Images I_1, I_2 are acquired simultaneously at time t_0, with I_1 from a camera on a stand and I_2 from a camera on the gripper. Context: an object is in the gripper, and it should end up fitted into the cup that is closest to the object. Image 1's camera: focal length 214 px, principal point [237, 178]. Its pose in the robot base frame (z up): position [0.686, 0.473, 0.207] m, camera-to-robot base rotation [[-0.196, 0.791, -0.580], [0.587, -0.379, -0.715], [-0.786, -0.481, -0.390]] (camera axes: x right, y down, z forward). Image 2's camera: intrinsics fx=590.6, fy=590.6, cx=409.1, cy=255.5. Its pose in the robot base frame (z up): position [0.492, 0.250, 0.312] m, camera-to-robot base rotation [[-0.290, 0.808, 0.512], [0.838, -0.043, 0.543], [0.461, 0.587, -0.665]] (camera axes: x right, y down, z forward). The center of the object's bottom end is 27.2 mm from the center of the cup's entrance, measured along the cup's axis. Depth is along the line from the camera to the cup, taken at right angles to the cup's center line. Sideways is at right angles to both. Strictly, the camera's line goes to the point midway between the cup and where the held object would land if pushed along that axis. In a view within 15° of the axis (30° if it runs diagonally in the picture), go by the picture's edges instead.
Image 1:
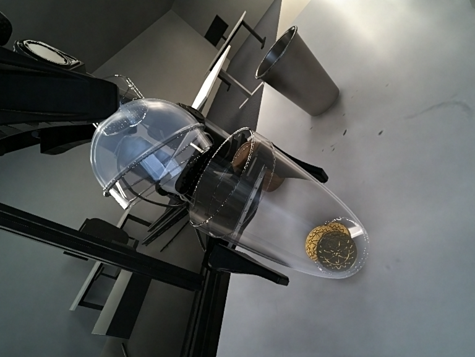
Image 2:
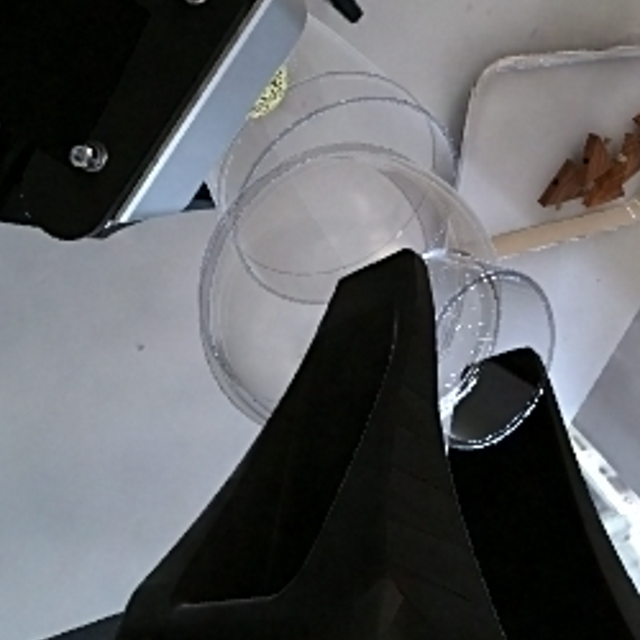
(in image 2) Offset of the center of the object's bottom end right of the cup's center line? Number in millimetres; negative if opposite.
-20.9

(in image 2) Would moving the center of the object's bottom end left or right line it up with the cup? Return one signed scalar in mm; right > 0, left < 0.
+20.9

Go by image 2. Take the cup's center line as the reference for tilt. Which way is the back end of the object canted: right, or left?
It's canted right.

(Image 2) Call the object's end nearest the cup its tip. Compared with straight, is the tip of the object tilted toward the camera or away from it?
The tip is tilted 18° away from the camera.

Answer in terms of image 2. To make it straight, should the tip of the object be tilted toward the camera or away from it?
The tip should be tilted 18° toward the camera.
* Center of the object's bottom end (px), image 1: [171, 176]
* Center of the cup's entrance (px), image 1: [217, 174]
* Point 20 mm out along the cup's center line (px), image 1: [195, 160]
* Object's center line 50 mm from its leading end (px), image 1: [128, 121]
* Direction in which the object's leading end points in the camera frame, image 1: [0.60, 0.79, 0.14]
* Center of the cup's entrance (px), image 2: [355, 211]
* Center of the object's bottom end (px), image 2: [327, 283]
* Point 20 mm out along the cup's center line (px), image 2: [380, 244]
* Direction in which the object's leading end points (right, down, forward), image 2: [-0.58, -0.18, 0.79]
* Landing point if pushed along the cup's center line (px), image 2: [297, 234]
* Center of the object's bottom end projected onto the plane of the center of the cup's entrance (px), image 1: [202, 192]
